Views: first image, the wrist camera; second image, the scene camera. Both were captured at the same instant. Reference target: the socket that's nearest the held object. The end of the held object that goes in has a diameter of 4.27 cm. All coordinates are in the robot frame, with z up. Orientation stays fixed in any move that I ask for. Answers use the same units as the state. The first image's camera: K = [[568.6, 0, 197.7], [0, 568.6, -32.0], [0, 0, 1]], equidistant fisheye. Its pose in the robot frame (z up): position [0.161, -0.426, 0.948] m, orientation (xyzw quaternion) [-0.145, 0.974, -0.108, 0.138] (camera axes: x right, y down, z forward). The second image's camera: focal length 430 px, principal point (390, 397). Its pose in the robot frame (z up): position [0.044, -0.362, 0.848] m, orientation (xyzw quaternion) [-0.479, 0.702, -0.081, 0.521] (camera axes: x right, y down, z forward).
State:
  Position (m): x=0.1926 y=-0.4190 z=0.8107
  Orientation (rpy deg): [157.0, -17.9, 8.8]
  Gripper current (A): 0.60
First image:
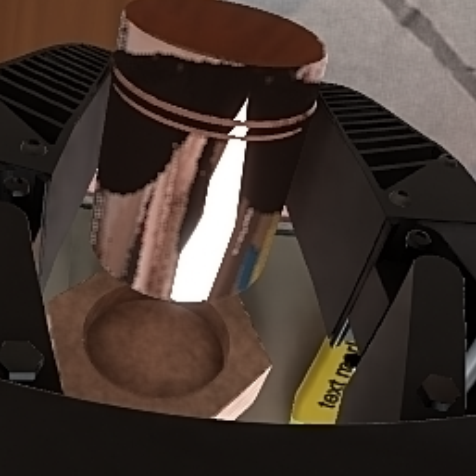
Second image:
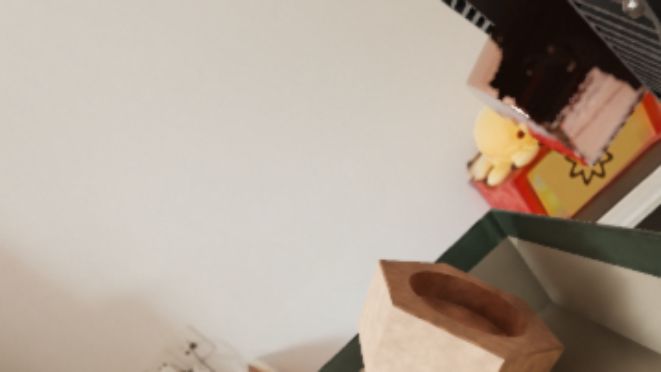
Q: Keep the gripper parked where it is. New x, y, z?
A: x=0.1926 y=-0.4190 z=0.8107
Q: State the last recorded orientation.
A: [157.0, -17.9, 8.8]
